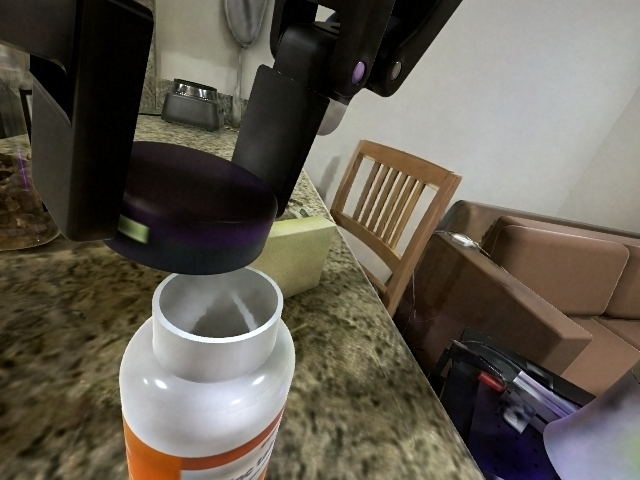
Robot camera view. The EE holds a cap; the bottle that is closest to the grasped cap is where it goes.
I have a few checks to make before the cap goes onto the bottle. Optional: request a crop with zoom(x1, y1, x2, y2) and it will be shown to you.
zoom(0, 60, 370, 430)
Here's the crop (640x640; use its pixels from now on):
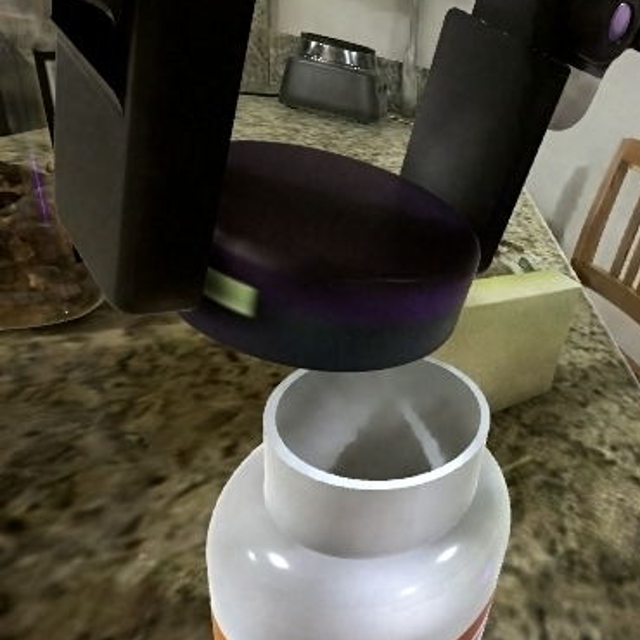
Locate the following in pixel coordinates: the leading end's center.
(326, 284)
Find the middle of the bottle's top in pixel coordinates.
(385, 406)
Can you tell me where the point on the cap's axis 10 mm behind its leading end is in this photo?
(340, 225)
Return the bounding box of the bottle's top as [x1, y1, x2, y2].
[262, 349, 489, 489]
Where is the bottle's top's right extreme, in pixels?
(489, 406)
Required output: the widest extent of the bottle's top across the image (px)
227 px
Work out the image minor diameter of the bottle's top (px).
140 px
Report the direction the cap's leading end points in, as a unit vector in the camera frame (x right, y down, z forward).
[-0.40, 0.80, 0.44]
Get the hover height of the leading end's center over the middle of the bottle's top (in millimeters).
18.2 mm
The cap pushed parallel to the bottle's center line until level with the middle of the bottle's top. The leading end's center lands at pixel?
(322, 384)
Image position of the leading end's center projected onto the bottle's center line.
(396, 308)
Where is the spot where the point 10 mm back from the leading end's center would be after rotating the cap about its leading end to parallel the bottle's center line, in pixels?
(328, 220)
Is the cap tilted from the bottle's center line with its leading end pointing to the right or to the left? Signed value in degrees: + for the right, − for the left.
-8.7
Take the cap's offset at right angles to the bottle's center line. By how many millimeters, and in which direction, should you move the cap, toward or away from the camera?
5.9 mm toward the camera
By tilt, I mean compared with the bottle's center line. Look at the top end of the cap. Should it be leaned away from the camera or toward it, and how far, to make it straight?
Away from the camera, 5.5 degrees
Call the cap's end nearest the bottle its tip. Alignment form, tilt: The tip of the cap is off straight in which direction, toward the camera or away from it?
The tip is off straight by 5.5° away from the camera.
